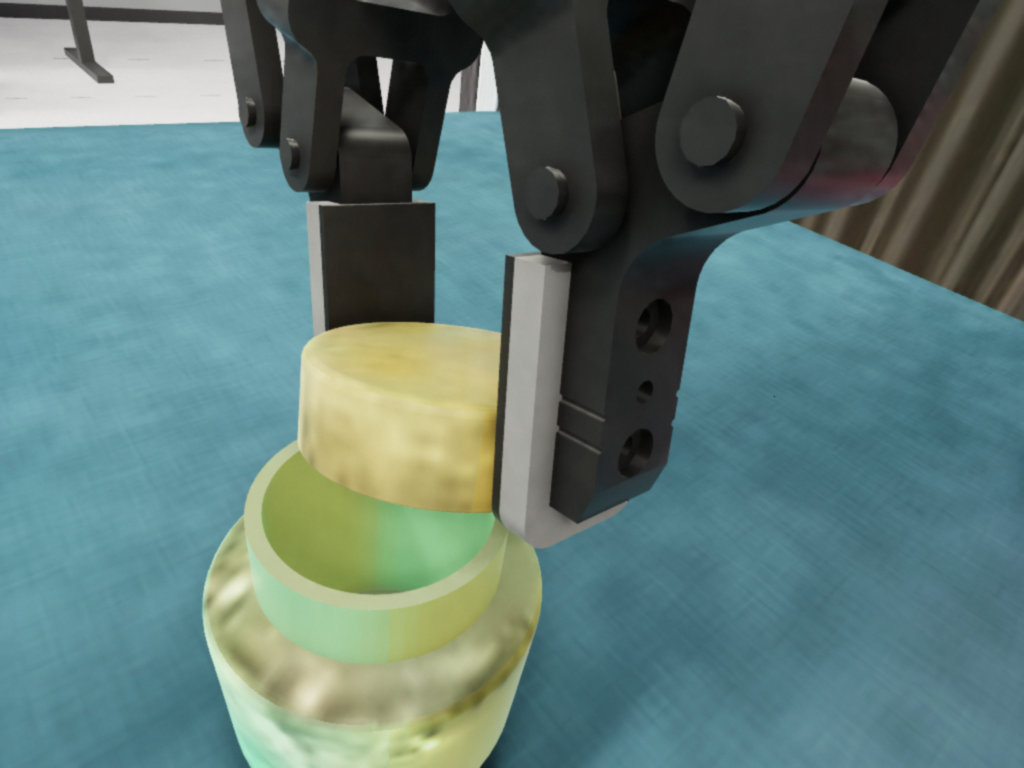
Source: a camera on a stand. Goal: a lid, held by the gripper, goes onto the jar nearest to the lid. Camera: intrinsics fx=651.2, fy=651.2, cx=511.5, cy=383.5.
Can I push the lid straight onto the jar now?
No. Tilt the lid's tail end 2 degrees left and 17 degrees toward the camera, pivoting on its bottom. Shift the lid 10 mm left and 6 mm toward the camera. Then push it straight on.

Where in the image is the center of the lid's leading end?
(446, 442)

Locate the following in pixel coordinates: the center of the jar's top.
(383, 498)

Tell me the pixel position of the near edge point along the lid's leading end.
(451, 513)

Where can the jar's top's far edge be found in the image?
(392, 417)

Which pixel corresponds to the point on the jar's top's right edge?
(511, 503)

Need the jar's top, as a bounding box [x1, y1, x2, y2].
[244, 418, 510, 608]

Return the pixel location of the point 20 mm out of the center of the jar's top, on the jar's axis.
(385, 400)

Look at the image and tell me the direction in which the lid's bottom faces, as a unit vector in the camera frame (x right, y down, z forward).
[-0.14, 0.95, 0.29]

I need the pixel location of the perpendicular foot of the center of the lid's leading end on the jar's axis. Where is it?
(383, 465)
